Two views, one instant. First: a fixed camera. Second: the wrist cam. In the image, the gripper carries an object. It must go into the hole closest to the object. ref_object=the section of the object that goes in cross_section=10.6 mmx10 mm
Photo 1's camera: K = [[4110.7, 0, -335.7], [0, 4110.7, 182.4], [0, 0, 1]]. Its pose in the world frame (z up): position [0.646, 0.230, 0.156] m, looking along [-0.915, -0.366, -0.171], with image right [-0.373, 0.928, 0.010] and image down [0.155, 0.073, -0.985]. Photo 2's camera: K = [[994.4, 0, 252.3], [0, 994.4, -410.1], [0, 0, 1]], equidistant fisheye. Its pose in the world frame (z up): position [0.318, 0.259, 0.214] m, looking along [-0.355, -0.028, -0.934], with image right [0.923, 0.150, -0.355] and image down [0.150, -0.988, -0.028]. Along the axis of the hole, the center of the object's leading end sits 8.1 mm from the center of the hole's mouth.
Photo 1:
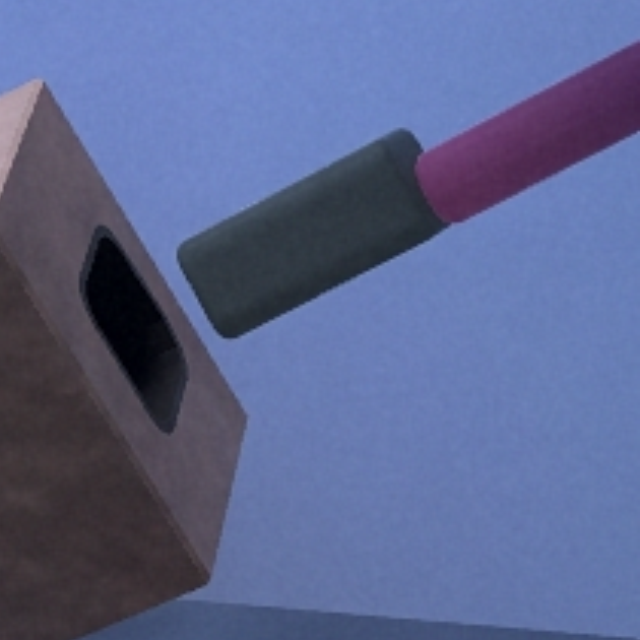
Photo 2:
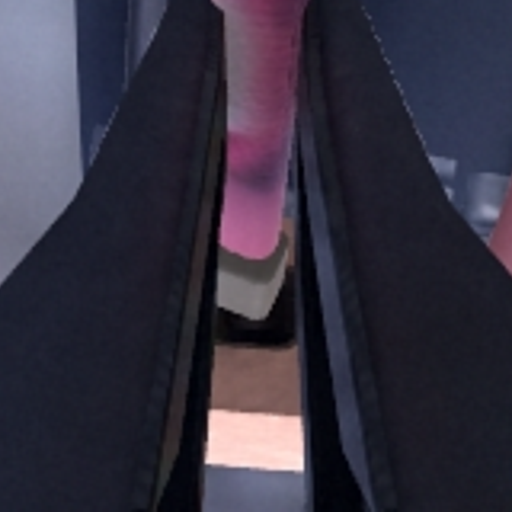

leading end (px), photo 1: (211, 288)
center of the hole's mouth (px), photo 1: (134, 327)
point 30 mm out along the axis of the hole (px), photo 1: (426, 195)
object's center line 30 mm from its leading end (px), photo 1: (493, 141)
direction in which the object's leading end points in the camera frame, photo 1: [-0.76, 0.44, 0.47]
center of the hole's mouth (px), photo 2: (252, 304)
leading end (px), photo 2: (247, 289)
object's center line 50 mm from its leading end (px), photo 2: (251, 178)
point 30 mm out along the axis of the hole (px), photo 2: (244, 237)
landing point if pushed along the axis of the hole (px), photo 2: (248, 305)
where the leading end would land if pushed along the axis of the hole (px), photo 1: (134, 322)
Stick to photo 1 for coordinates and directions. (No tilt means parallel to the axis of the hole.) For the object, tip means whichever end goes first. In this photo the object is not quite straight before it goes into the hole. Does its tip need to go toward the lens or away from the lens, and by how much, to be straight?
Toward the lens, 5°
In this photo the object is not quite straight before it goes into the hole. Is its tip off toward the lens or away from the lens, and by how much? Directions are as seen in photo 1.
Away from the lens, 5°
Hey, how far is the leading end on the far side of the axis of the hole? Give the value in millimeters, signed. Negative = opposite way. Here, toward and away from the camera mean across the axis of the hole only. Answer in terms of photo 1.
0.5
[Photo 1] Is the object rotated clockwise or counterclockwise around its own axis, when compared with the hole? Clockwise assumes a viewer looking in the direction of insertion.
clockwise
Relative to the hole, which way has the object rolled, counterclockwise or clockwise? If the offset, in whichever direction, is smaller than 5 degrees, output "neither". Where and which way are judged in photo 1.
clockwise
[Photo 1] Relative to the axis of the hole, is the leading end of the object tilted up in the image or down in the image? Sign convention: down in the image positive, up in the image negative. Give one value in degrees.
3
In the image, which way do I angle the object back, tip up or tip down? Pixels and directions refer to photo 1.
Tip up
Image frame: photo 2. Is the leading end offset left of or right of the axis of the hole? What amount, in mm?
left, 0.6 mm
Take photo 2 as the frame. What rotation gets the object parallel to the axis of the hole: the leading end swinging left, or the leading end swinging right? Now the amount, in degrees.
right, 2 degrees
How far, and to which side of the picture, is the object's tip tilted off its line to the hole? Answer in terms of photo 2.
2° to the left
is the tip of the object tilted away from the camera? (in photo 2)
yes
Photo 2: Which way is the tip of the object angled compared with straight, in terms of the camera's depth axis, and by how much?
Away from the camera, 5°
